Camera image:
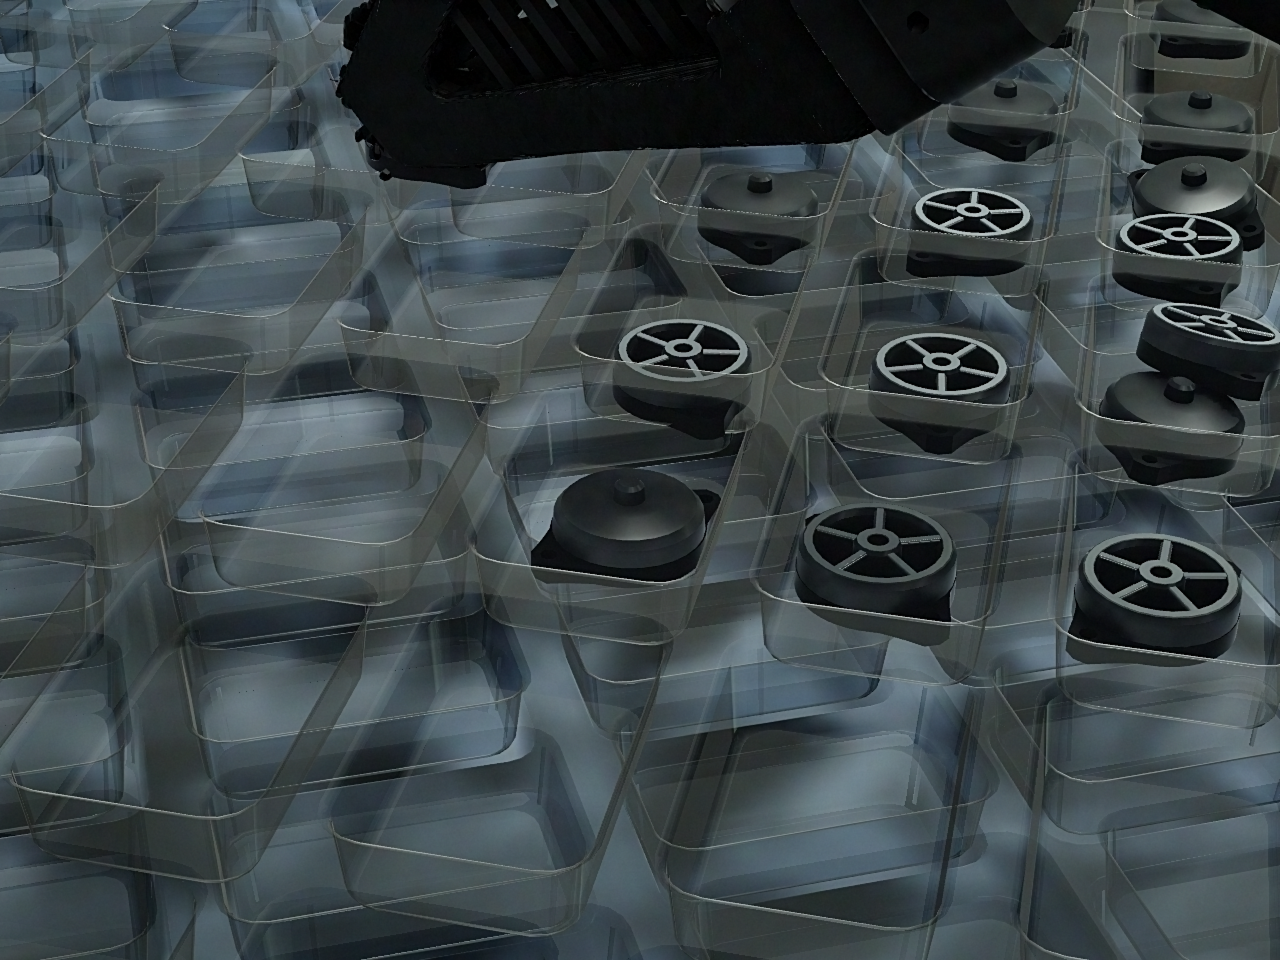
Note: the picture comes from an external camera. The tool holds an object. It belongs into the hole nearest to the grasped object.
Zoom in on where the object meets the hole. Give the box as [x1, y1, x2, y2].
[210, 0, 670, 460]
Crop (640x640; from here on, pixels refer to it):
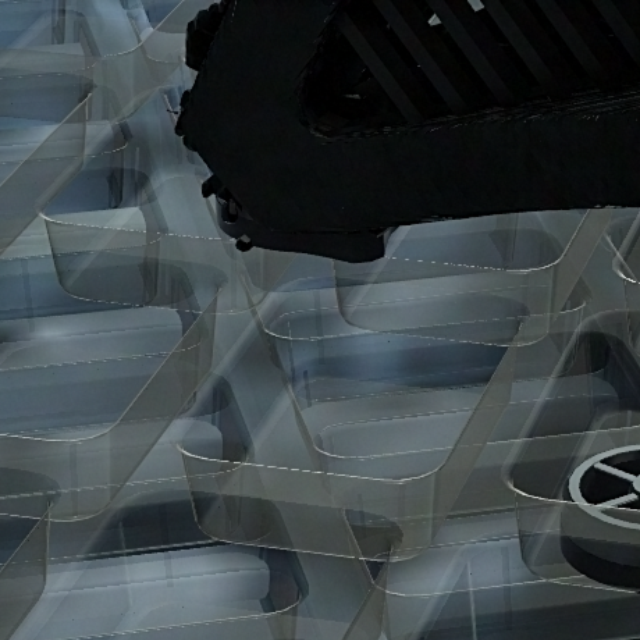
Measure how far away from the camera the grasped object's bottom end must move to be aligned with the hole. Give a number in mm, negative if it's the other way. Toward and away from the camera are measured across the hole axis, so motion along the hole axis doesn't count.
-9.3
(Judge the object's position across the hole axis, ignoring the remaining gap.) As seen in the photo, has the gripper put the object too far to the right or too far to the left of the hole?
It has put it too far to the left.
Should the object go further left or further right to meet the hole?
right
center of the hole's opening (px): (356, 372)
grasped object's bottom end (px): (311, 214)
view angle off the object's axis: 67 degrees
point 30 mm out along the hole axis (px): (348, 91)
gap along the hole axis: 13.3 mm
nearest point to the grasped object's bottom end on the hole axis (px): (353, 251)
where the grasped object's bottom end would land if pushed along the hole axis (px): (315, 334)
